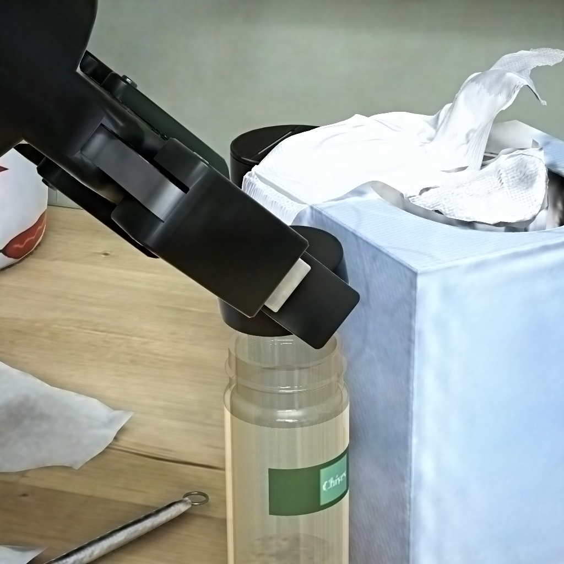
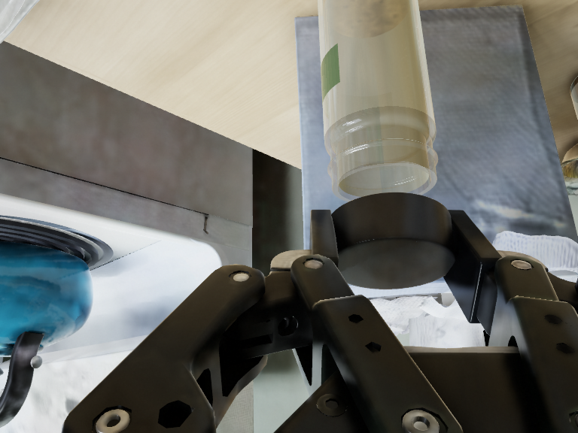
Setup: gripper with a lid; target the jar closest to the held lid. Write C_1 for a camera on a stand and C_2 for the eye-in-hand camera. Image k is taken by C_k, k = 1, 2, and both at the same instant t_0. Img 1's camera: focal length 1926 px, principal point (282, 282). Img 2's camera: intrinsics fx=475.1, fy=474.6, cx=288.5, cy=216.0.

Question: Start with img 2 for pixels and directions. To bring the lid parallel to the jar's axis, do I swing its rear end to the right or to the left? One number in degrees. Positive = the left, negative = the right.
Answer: -1.0
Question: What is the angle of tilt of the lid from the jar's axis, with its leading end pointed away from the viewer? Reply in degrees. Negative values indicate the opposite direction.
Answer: 10.7
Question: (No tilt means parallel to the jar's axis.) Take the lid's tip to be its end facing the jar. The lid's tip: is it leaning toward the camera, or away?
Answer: away
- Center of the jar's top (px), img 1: (285, 343)
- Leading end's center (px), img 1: (285, 300)
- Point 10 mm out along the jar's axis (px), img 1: (285, 314)
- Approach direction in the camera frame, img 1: [0.01, 0.92, 0.40]
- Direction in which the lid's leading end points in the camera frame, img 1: [0.15, 0.85, 0.51]
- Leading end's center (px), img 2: (387, 224)
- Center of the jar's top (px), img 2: (383, 186)
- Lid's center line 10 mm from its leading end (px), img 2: (389, 250)
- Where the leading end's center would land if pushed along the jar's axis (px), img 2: (383, 186)
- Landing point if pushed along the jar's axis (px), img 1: (285, 342)
